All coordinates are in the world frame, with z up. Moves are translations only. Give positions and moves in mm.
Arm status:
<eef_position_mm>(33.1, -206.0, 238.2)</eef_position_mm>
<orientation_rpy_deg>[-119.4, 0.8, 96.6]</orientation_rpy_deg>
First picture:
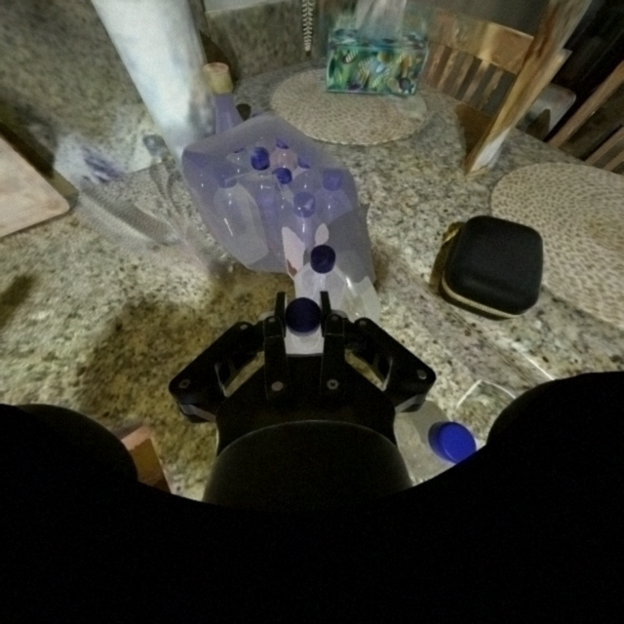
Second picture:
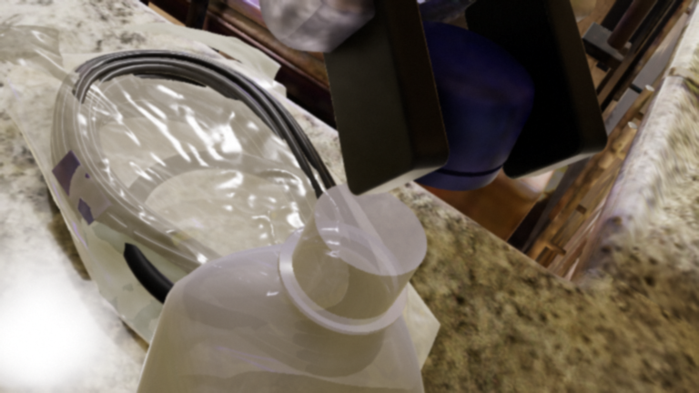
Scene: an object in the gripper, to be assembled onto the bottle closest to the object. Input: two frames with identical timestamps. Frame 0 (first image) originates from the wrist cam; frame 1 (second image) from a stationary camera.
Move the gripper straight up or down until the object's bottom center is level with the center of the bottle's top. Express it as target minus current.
(0.0, 0.0, -25.3)
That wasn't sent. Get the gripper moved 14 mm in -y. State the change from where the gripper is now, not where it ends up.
(0.0, -14.0, 0.0)
